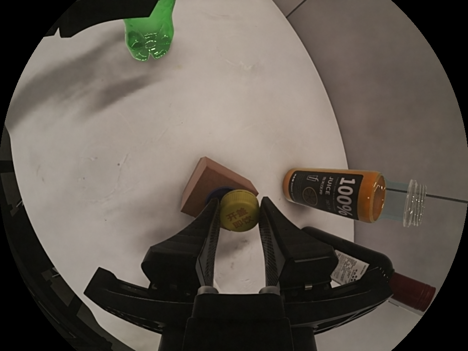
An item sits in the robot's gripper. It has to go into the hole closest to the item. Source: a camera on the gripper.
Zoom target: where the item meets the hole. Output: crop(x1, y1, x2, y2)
crop(180, 140, 280, 240)
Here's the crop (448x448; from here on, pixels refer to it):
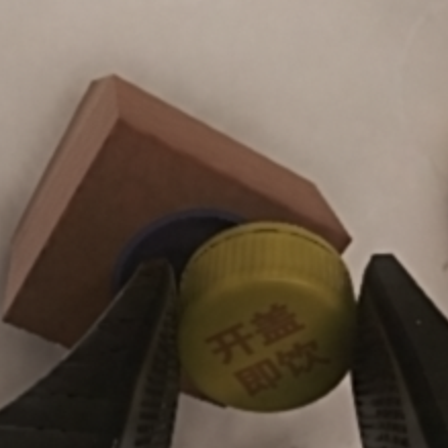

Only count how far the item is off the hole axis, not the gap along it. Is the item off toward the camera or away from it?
toward

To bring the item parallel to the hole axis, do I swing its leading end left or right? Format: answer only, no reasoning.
left

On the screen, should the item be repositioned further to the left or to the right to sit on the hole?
It should be repositioned further to the left.

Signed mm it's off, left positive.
-11.8 mm
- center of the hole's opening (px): [197, 285]
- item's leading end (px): [266, 296]
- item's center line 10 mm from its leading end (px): [267, 330]
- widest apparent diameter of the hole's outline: 155 px
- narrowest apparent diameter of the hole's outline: 129 px
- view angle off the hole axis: 34°
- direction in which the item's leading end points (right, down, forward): [0.02, -0.41, 0.91]
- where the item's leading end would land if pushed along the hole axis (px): [245, 245]
